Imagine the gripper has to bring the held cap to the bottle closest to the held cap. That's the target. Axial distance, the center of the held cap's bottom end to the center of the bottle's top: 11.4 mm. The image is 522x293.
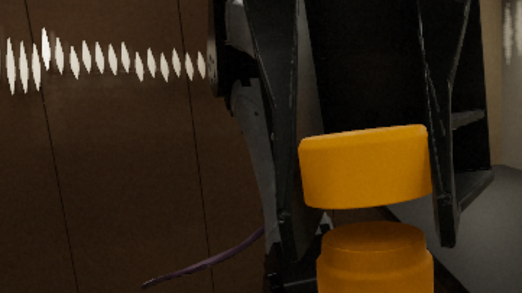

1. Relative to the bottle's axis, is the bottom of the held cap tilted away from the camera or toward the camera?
toward
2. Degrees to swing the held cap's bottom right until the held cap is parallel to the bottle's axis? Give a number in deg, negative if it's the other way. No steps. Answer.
-3
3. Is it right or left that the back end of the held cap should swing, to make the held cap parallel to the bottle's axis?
right
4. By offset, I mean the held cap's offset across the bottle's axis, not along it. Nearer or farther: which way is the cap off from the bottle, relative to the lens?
Nearer
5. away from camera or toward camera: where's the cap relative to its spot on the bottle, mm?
toward camera, 3.3 mm
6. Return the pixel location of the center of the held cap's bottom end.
(369, 194)
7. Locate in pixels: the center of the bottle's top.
(372, 234)
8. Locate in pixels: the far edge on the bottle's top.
(371, 220)
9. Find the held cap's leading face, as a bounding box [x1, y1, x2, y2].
[305, 183, 434, 209]
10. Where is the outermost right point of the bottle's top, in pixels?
(424, 231)
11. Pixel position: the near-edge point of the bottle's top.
(373, 251)
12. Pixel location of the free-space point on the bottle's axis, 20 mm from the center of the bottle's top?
(368, 159)
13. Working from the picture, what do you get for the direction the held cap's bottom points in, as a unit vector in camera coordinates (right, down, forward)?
[0.12, 0.98, 0.13]
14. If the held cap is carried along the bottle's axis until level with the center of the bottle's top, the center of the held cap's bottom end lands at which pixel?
(372, 238)
